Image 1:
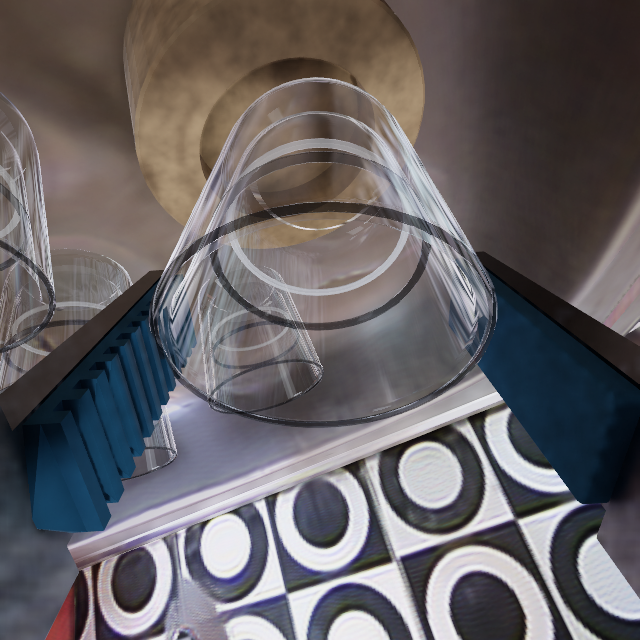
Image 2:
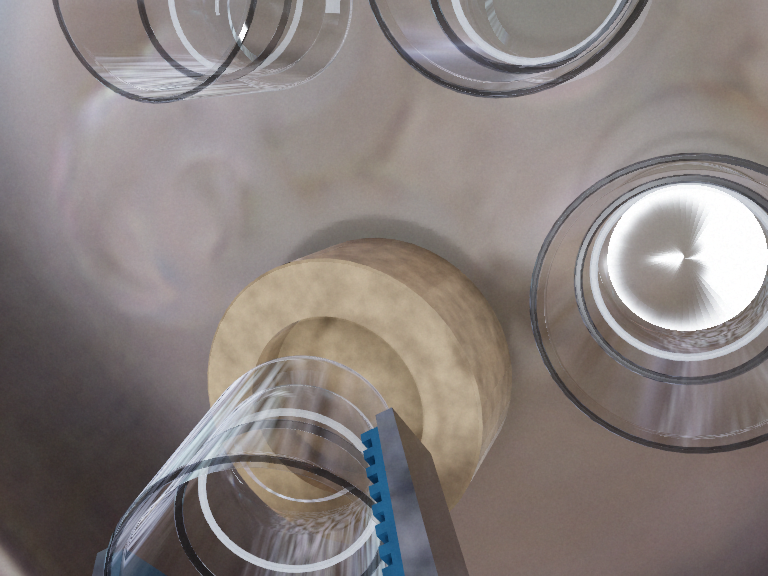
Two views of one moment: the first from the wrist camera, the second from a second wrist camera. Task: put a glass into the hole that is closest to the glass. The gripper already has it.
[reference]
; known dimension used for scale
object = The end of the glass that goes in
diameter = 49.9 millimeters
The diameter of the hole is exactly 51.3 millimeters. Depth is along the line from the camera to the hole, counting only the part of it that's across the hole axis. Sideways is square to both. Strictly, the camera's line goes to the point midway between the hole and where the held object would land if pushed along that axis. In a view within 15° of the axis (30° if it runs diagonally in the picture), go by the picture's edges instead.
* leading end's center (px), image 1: (316, 171)
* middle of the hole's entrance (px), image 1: (291, 152)
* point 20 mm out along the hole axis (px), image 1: (311, 200)
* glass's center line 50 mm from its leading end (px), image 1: (322, 306)
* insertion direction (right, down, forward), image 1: [-0.30, -0.83, 0.47]
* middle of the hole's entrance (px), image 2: (333, 407)
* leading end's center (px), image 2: (305, 437)
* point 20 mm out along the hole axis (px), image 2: (298, 437)
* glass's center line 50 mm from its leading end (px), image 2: (271, 561)
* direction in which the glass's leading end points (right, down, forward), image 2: [0.03, -0.28, 0.96]
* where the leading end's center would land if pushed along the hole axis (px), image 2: (327, 419)
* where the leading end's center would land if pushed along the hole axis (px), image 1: (303, 142)
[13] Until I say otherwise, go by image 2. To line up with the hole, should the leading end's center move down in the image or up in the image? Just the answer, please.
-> up
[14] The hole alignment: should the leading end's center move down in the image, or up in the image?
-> up
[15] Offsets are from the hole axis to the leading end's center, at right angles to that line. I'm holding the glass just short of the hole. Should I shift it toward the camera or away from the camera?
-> I should shift it toward the camera.
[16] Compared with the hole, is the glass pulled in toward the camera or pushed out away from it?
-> Pushed out
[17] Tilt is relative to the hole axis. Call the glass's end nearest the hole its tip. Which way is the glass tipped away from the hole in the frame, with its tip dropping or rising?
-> rising
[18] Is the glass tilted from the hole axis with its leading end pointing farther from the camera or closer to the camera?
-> farther
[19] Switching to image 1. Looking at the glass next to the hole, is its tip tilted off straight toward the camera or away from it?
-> Its tip is tilted off away from the camera.
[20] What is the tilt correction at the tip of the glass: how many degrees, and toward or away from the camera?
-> 17° toward the camera
